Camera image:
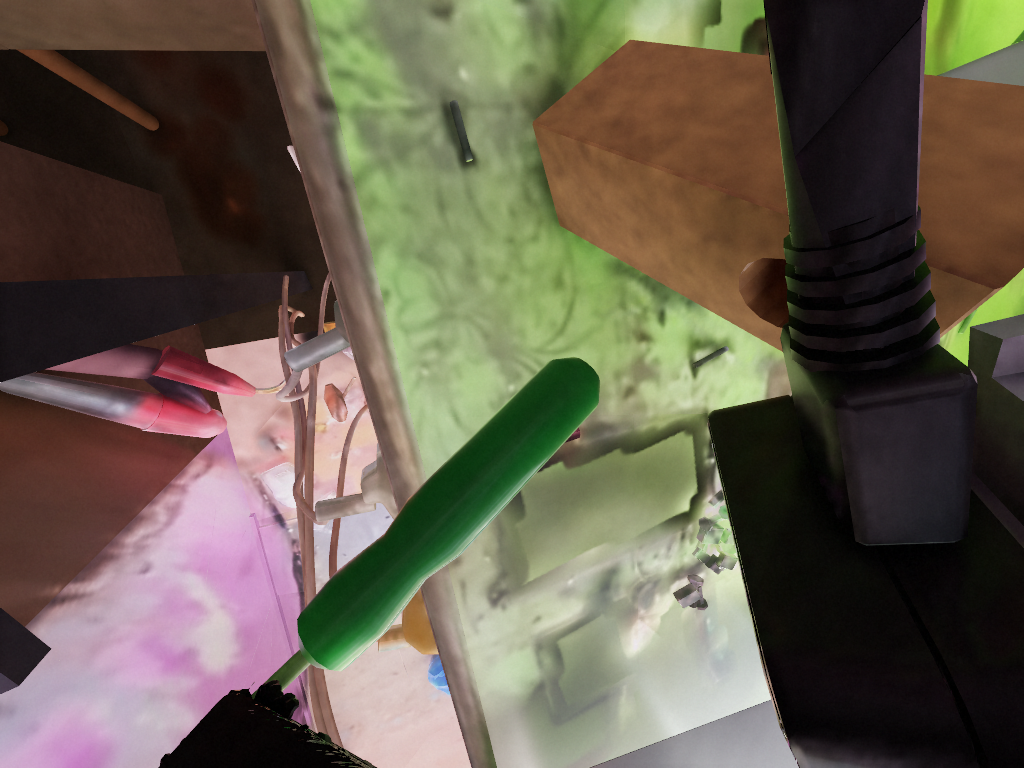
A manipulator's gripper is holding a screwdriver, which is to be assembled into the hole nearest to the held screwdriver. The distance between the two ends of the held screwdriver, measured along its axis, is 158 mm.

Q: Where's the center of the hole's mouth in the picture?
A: [780, 296]
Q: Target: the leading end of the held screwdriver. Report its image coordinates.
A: [584, 371]
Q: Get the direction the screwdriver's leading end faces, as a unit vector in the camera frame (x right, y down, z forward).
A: [0.70, -0.66, 0.28]
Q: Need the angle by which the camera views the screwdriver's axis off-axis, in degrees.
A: 64°
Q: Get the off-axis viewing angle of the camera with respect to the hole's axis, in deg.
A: 53°
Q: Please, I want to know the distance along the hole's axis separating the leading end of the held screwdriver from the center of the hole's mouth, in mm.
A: 35.4 mm
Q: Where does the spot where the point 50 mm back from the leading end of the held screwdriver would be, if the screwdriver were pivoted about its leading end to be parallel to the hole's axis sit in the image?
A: [439, 502]
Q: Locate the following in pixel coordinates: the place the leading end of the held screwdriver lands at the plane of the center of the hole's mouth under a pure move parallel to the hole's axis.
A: [682, 283]
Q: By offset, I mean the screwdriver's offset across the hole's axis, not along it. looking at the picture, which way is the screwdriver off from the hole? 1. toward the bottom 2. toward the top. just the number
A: 2
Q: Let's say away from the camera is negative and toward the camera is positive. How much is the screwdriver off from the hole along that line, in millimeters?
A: -19.1 mm
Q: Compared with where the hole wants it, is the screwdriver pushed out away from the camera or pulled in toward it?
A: Pushed out
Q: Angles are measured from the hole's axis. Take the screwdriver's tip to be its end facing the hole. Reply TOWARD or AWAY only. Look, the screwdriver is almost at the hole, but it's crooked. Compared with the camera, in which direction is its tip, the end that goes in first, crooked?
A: AWAY
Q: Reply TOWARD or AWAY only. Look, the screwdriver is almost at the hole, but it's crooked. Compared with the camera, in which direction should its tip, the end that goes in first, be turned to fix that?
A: TOWARD
